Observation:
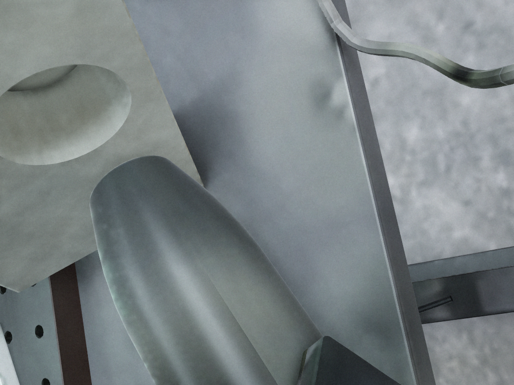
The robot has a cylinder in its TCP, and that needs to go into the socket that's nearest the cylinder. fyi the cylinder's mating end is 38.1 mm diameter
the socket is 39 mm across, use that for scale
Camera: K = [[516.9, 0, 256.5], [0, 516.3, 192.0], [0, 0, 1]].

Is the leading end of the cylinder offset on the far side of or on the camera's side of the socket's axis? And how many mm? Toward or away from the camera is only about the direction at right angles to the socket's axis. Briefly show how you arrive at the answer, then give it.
Leading end at (130,183), socket at (63,118)
Gap along the axis ≈ 20.3 mm
Pushed straight in, it lands at (101,128)
Its miss has a component of 24.5 px away from the camera
Scale that way ≈ 2.19 px/mm
Offset = 24.5 / 2.19 = 11.2 mm
So: 11.2 mm to the far side
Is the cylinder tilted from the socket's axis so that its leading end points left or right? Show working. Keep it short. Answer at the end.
Leading end at (130,183)
50 mm back along its center line: (225,336)
If it were straight, that would be at (214,344)
The difference has a component of 13.5 px right
At about 4.2 px/mm, that's 13.5 / 4.2 = 3.2 mm
Its rear end leans asin(3.2 / 50) = 4° that way, so its leading end points left
So: left
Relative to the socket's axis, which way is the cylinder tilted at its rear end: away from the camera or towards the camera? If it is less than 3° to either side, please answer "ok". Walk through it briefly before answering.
If it were straight, the cylinder would be seen about 61° from end-on
It's seen about 60° from end-on
Its rear end leans 61 - 60 = 1° towards the camera, so its leading end points away from the camera
So: ok
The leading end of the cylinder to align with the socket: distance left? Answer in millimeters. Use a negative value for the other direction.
8.1
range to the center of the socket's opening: 15.0 cm
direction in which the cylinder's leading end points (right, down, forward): [-0.55, -0.75, 0.36]
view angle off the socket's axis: 52°
